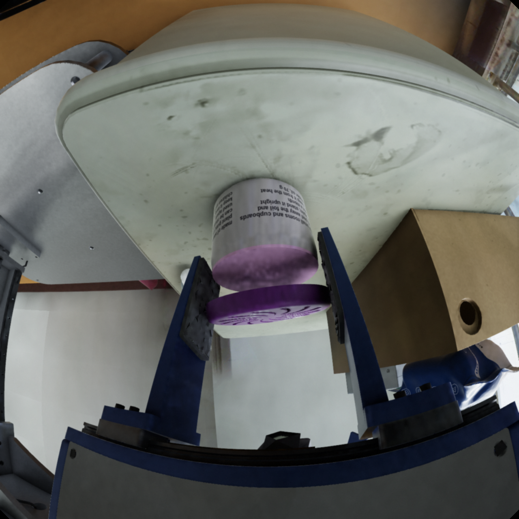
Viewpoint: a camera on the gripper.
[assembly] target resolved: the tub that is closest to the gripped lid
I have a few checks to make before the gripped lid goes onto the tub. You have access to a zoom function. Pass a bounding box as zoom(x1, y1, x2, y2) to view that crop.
zoom(190, 200, 380, 390)
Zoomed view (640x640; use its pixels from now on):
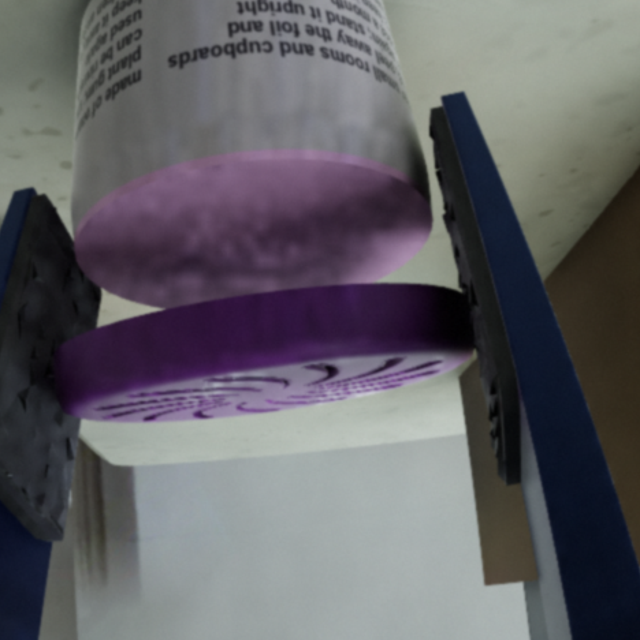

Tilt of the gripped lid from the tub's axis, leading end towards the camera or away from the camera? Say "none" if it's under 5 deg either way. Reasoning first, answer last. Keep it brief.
If it were straight, the gripped lid would be seen about 72° from end-on
It's seen about 80° from end-on
Its tail end leans 80 - 72 = 8° away from the camera, so its leading end points towards the camera
Answer: Towards

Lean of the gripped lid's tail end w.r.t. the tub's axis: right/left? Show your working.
Leading end at (262, 340)
10 mm back along its center line: (271, 406)
If it were straight, that would be at (268, 404)
The difference has a component of 2.6 px right
At about 6.81 px/mm, that's 2.6 / 6.81 = 0.4 mm
Its tail end leans asin(0.4 / 10) = 2° that way, so its leading end points left
Answer: Right

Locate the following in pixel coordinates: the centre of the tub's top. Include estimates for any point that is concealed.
(255, 250)

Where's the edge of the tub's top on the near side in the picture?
(246, 160)

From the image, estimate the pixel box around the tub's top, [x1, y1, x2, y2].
[78, 160, 433, 312]

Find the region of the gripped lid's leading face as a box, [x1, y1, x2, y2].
[52, 282, 467, 378]

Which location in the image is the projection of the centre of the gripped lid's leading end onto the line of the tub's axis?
(264, 341)

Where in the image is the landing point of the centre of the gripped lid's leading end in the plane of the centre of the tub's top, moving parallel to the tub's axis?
(253, 249)

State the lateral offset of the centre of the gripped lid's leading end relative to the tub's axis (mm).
0.6 mm
